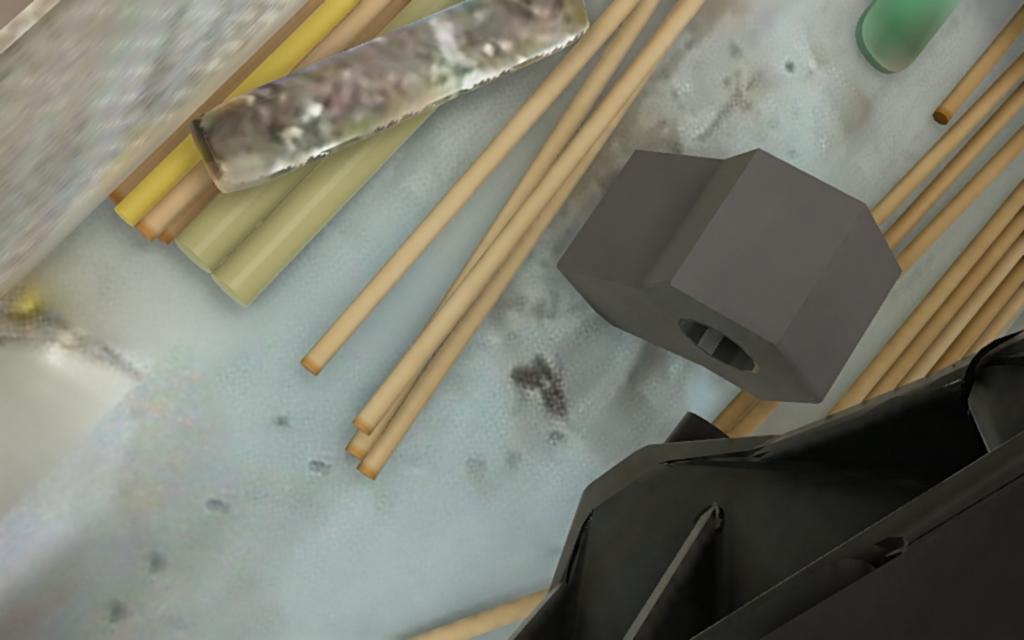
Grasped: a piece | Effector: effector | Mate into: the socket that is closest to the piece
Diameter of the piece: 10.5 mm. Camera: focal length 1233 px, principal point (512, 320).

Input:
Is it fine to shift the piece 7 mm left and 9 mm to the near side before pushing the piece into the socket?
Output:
No. That move goes the wrong way. Tilt the piece's back end 5 degrees right and 4 degrees to the near side, pivoting on its leading end. Move the piece 7 mm left and 9 mm to the far side. Then slide it straight in.
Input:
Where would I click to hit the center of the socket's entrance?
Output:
(718, 346)
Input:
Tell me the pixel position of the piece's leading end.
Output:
(717, 434)
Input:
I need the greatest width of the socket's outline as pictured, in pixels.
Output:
84 px
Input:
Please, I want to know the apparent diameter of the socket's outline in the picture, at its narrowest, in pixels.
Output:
23 px
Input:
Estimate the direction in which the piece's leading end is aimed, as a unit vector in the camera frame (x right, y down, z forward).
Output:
[0.62, -0.78, 0.12]
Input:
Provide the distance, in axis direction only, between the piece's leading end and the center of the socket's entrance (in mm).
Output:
13 mm
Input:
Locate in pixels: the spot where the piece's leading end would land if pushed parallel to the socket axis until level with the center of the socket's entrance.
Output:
(767, 356)
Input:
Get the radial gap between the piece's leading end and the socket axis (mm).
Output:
11 mm
